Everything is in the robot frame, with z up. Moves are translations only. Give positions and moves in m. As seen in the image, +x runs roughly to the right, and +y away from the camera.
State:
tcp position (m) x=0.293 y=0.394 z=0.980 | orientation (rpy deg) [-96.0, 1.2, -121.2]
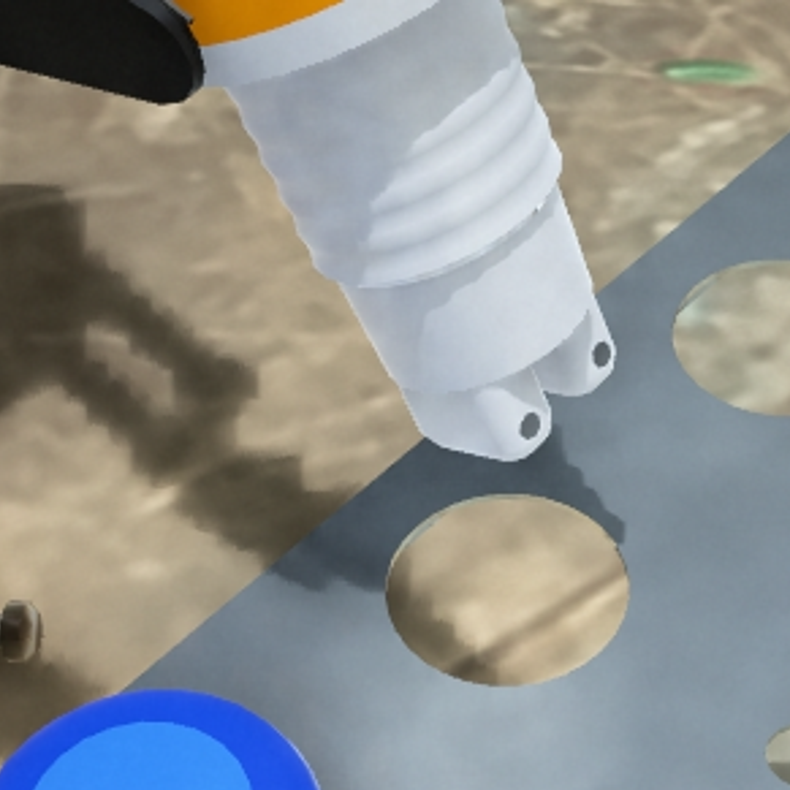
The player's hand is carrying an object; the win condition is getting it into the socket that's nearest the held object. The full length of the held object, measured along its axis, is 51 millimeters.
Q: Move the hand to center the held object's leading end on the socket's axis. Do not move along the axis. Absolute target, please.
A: x=0.291 y=0.390 z=0.980

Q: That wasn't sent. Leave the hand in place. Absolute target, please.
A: x=0.293 y=0.394 z=0.980
